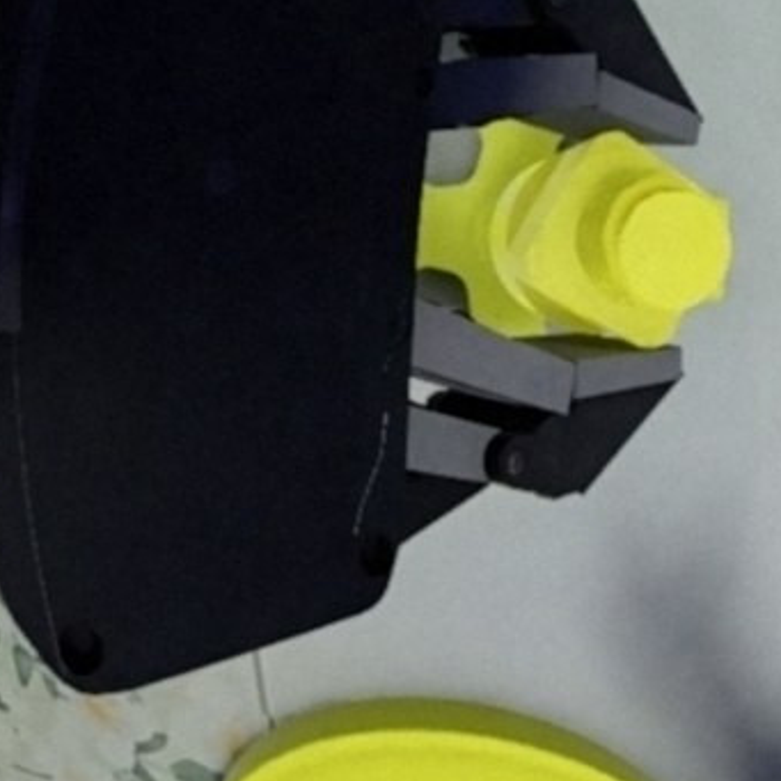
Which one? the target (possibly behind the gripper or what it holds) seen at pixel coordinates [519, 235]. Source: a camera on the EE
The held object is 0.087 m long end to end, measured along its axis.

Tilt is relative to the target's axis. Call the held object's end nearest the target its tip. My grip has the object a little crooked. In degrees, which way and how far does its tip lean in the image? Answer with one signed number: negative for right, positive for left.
6.0°

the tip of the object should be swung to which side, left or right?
right

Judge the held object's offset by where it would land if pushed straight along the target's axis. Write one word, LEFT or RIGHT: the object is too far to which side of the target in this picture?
RIGHT
